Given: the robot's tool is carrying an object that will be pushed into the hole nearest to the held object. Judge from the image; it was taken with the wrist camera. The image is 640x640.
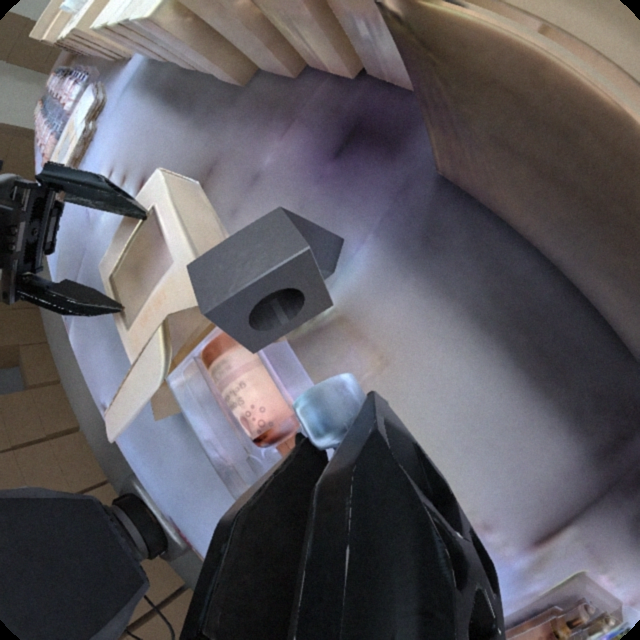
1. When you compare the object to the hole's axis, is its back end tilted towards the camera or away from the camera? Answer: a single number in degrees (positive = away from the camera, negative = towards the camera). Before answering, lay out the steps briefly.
Leading end at (323, 391)
10 mm back along its center line: (342, 426)
If it were straight, that would be at (342, 426)
The difference has a component of 0.1 px towards the camera
At about 0.58 px/mm, that's 0.1 / 0.58 = 0.2 mm
Its back end leans asin(0.2 / 10) = 1° that way, so its leading end points away from the camera
Answer: -1

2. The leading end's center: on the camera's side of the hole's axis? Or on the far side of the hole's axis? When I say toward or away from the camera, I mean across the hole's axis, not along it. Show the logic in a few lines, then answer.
Leading end at (323, 391), hole at (277, 310)
Gap along the axis ≈ 30.5 mm
Pushed straight in, it lands at (273, 302)
Its miss has a component of 8.8 px towards the camera
Scale that way ≈ 1.87 px/mm
Offset = 8.8 / 1.87 = 4.7 mm
Answer: Camera's side

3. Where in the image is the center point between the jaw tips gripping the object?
(340, 422)

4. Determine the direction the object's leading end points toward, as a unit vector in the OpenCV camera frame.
[-0.46, -0.75, 0.48]

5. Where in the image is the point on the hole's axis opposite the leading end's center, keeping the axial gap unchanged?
(324, 396)
